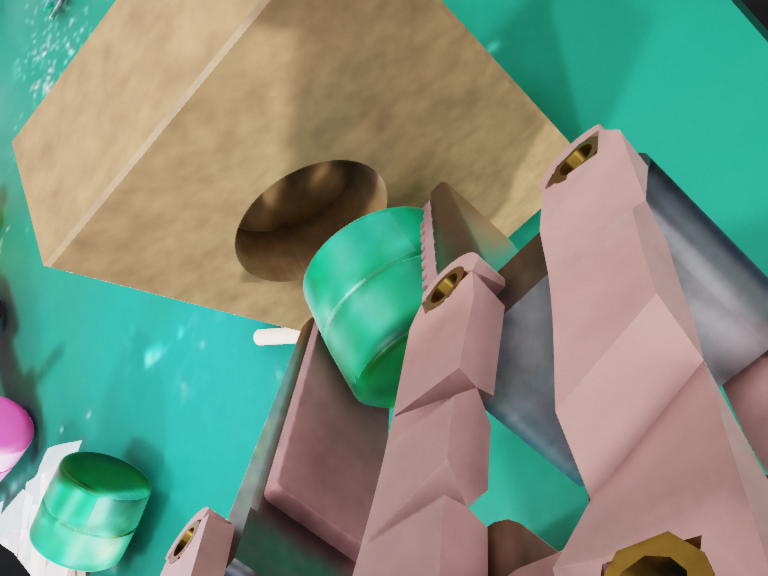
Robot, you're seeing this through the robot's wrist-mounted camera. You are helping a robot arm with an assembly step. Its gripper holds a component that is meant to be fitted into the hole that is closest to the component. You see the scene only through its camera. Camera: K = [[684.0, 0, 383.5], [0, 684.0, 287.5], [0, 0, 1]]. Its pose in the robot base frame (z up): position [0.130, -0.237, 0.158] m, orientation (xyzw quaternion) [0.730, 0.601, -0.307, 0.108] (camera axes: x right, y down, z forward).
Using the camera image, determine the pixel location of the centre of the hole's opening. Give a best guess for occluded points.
(314, 225)
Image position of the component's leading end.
(372, 260)
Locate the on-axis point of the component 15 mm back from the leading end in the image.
(405, 316)
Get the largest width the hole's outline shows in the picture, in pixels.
165 px
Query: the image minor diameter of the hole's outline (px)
103 px
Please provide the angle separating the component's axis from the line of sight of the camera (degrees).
56°
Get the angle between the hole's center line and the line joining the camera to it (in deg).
51°
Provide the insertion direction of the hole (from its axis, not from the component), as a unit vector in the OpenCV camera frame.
[-0.44, -0.73, 0.52]
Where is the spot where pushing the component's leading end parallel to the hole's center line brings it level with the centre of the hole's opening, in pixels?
(351, 225)
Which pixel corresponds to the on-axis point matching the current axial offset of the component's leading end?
(334, 261)
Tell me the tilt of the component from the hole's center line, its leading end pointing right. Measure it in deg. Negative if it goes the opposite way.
1
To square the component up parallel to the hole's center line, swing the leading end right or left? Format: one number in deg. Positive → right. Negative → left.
-1
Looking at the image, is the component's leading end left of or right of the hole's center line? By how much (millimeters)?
Right, 6.7 mm
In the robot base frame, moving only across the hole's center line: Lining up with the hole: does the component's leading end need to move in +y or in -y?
-y
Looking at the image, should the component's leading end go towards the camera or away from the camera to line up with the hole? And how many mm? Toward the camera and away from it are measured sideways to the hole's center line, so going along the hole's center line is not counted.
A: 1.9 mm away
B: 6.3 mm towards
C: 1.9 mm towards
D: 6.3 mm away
B
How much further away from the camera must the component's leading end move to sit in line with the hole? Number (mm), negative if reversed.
-6.3
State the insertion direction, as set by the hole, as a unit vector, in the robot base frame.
[-0.90, -0.44, 0.00]
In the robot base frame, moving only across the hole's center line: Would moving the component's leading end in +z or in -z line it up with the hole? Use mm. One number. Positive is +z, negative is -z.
8.5
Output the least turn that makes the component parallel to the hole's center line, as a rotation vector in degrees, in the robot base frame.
[0, 0, 1]
